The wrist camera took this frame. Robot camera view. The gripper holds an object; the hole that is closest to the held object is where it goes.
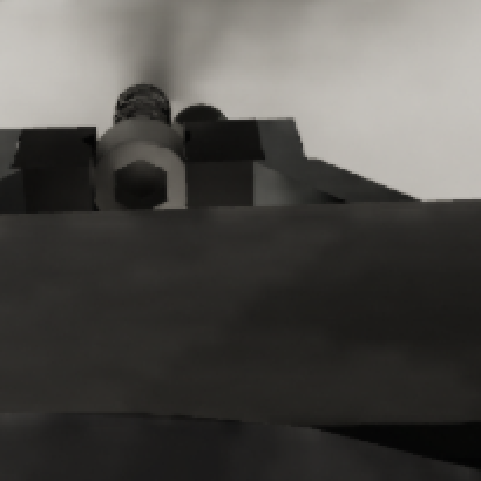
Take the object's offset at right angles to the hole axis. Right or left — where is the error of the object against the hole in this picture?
Left

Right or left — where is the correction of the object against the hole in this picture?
Right

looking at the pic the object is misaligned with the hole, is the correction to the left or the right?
to the right

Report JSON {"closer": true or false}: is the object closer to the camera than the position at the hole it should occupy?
{"closer": true}
